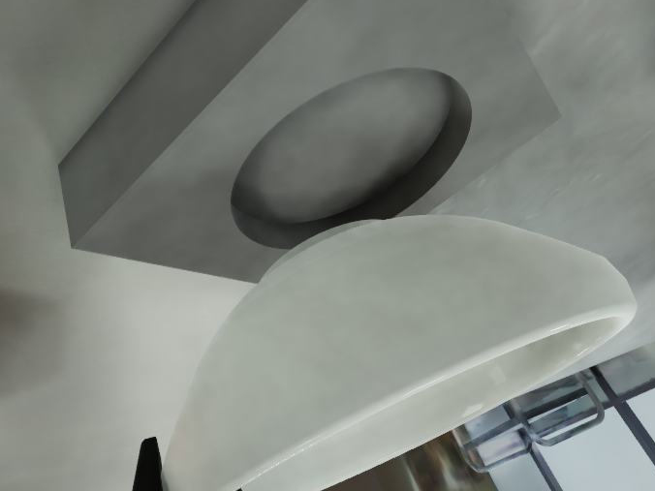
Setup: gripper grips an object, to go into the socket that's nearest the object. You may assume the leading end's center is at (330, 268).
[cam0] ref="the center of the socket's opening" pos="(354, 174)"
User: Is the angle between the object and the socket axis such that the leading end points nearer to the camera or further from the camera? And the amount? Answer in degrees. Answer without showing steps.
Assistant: 0.5° nearer
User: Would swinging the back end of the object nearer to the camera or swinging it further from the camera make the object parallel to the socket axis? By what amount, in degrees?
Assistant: 0.5° nearer
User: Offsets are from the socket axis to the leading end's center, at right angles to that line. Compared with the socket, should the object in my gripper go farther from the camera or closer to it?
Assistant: It should go closer to the camera.
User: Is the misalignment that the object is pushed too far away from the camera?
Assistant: Yes
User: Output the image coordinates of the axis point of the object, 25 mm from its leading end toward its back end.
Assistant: (366, 341)
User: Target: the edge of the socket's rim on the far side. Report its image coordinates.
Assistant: (375, 227)
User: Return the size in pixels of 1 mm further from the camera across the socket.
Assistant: 1.7
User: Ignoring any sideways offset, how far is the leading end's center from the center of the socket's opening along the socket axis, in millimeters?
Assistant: 24.6 mm
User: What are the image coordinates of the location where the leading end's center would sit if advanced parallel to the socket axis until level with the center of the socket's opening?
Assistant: (301, 207)
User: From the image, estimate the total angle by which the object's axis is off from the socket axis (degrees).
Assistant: 1.5
